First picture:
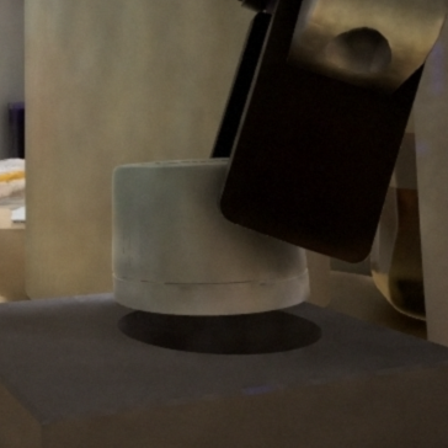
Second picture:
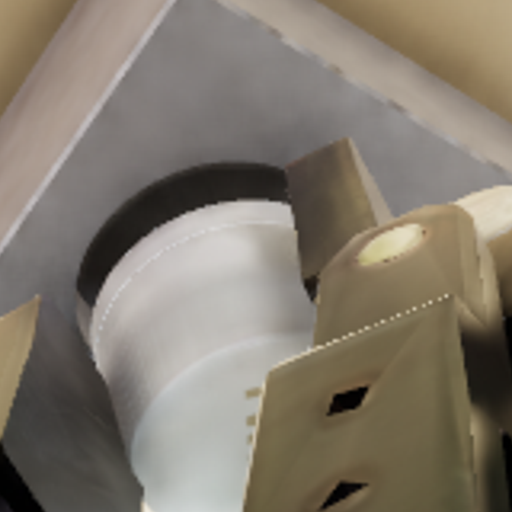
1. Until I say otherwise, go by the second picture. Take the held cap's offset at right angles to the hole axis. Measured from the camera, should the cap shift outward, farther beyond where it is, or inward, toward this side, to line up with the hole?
Inward
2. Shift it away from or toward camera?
Toward
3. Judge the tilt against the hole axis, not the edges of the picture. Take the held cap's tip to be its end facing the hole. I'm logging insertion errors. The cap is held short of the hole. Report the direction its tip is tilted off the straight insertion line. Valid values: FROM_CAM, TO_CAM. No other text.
TO_CAM
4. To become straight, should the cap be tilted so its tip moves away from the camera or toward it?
It should be tilted so its tip moves away from the camera.
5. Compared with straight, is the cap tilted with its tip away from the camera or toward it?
It's tilted with its tip toward the camera.
